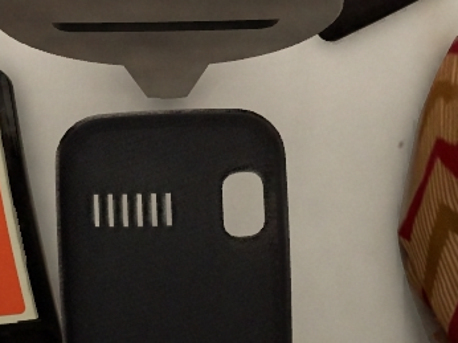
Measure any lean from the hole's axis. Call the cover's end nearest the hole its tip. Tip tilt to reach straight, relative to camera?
5° away from the camera.
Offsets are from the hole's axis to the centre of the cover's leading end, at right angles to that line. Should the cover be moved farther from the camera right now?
No
